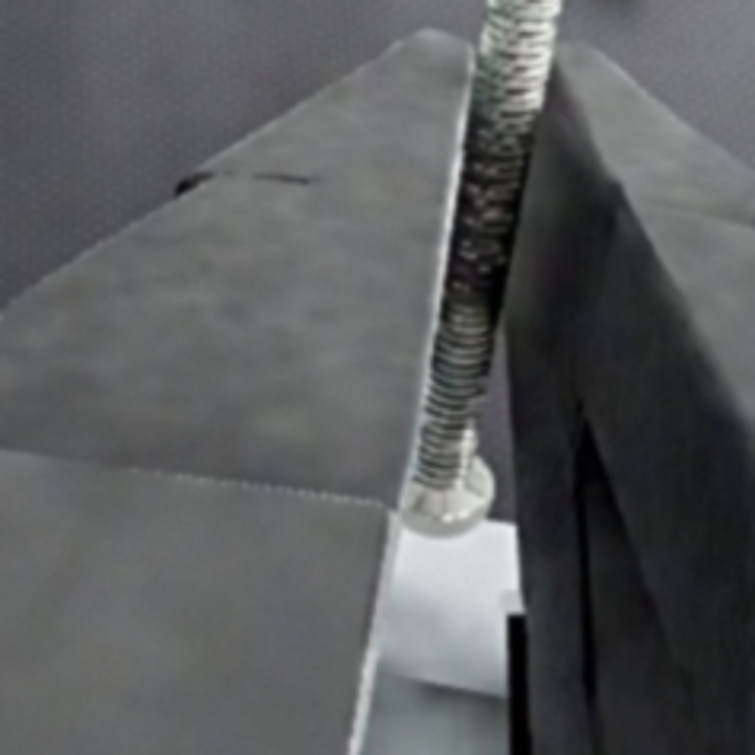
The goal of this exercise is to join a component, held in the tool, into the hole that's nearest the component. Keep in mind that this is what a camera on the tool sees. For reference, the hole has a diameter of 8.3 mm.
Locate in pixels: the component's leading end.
x=430, y=511
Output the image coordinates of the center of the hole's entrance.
x=562, y=610
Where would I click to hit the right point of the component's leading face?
x=486, y=523
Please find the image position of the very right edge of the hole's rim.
x=630, y=620
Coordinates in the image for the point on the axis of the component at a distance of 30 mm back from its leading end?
x=510, y=78
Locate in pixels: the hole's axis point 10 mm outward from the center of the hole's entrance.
x=579, y=442
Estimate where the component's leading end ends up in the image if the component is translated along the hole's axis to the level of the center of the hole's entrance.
x=420, y=601
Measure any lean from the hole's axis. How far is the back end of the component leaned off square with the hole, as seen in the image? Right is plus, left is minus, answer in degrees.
4°
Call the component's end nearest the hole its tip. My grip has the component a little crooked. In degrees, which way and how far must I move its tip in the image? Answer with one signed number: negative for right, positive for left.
-4°
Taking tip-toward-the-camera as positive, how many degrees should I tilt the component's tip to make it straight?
26 degrees
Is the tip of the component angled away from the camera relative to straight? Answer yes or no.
yes
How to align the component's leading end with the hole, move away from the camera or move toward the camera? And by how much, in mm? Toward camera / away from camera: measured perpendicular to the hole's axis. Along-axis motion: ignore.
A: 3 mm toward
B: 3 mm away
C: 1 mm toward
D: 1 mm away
B
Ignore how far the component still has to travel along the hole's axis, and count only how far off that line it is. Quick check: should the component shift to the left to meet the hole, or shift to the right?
It should shift to the right.
